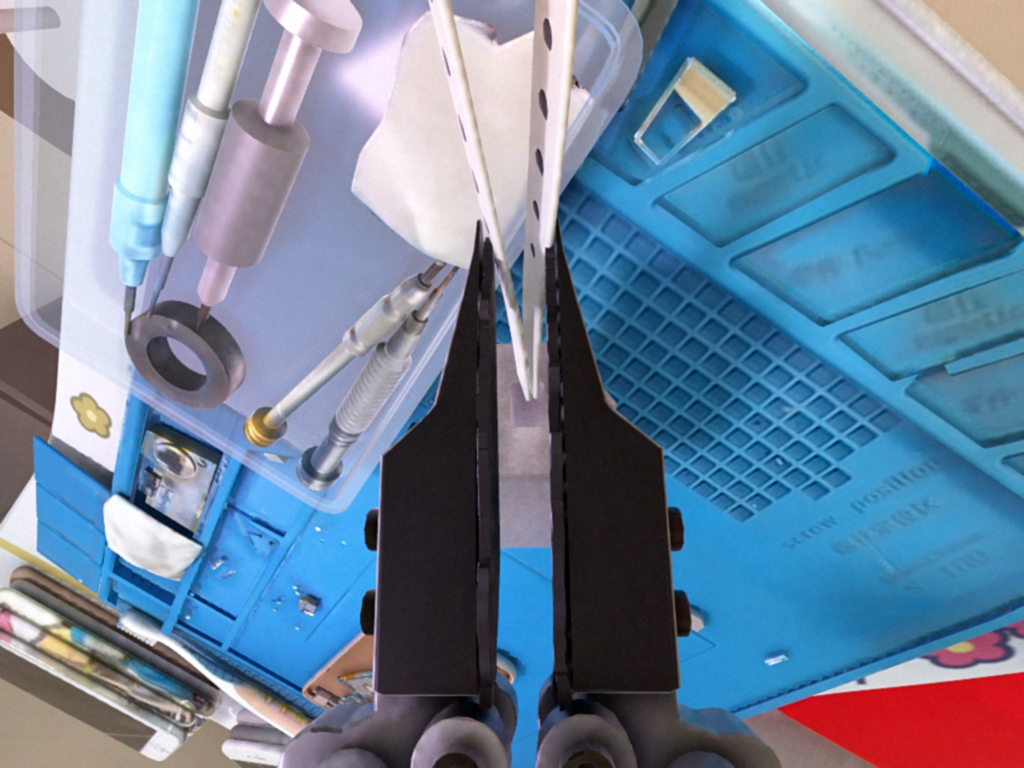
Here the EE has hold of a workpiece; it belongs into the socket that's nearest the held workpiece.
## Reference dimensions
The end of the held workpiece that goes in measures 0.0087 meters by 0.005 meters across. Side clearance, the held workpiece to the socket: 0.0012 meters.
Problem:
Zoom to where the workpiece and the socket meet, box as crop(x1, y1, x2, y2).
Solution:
crop(470, 290, 640, 460)
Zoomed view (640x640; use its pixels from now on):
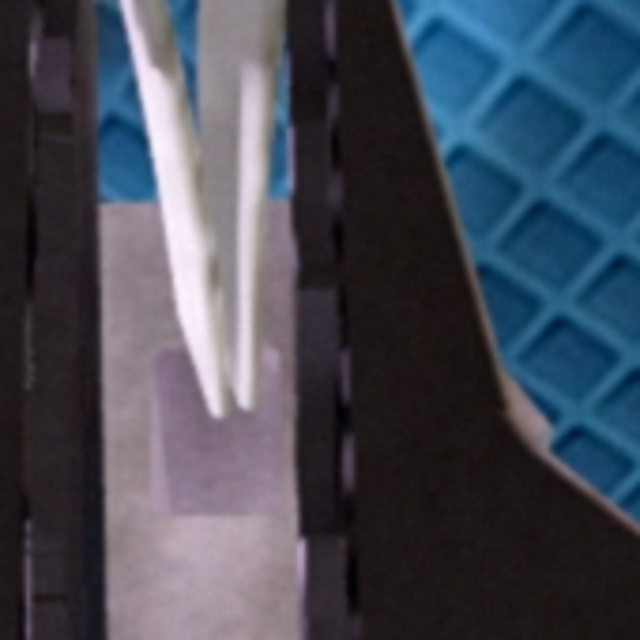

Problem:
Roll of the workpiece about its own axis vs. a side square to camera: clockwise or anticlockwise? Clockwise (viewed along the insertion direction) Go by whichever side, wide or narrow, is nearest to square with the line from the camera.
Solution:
anticlockwise

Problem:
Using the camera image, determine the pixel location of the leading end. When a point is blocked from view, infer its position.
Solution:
(218, 356)

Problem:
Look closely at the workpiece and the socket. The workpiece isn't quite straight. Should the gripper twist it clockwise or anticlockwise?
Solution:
clockwise

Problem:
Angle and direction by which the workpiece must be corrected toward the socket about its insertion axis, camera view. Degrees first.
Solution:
16° clockwise

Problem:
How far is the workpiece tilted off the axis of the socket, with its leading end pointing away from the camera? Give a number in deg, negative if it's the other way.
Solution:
4

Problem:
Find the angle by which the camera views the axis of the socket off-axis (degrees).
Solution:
31 deg

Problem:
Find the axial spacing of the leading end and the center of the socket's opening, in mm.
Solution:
2.7 mm

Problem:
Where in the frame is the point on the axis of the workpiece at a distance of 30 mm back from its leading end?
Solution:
(197, 39)

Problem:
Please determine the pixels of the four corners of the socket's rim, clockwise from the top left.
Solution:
(152, 348), (280, 346), (283, 514), (149, 517)

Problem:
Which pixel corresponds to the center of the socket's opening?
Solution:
(216, 429)

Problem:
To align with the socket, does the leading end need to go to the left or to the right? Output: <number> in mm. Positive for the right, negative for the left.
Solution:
-0.5

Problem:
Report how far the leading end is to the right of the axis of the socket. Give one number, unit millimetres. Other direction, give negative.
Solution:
0.5

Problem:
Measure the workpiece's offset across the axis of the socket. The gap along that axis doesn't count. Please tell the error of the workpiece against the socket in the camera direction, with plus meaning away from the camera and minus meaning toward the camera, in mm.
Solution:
+3.2 mm

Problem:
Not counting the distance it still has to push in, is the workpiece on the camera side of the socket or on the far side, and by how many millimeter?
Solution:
On the far side, 3.2 mm.

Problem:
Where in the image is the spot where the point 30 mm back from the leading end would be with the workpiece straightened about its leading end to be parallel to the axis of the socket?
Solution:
(194, 0)

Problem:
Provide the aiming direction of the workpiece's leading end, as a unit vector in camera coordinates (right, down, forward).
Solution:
[0.06, 0.47, 0.88]

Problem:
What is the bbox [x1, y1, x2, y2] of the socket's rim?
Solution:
[149, 346, 283, 517]
